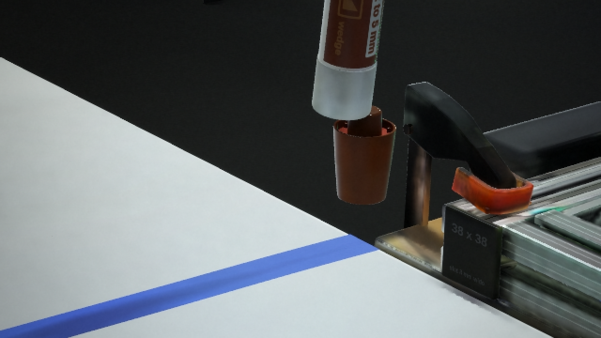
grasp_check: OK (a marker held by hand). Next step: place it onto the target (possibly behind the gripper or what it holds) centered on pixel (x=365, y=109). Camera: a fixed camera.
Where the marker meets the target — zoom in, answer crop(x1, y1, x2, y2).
crop(250, 0, 420, 170)
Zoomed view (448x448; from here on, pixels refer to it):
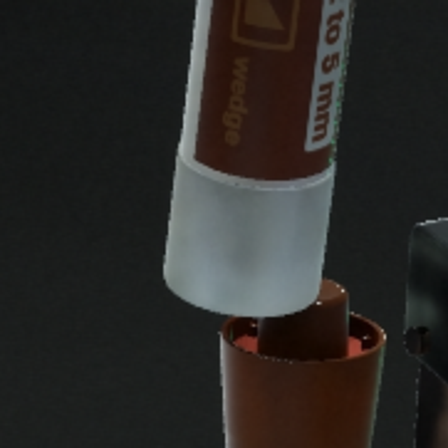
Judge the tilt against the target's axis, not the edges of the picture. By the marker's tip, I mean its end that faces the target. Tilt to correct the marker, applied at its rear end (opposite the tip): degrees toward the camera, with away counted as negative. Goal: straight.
-6°
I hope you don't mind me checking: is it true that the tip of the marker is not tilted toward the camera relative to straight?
Yes
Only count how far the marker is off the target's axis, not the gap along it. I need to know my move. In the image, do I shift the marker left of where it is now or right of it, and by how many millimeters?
Right of it, 7.3 mm
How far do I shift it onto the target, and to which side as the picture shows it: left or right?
7.3 mm to the right
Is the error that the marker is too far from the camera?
No
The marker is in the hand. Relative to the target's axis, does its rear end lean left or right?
right
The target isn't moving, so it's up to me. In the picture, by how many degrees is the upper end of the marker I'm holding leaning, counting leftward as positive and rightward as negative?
-4°
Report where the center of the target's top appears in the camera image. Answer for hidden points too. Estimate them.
[305, 288]
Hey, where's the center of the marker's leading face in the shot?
[241, 283]
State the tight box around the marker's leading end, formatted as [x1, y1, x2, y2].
[163, 249, 319, 318]
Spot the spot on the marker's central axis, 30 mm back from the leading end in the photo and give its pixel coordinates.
[271, 40]
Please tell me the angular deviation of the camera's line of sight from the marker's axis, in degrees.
65°
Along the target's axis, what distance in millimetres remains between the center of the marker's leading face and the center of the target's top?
1.1 mm
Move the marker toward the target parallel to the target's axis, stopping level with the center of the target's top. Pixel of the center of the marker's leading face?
[240, 293]
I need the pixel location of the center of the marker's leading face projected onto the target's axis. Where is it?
[305, 279]
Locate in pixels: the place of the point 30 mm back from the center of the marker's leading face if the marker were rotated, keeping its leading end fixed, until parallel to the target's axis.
[252, 30]
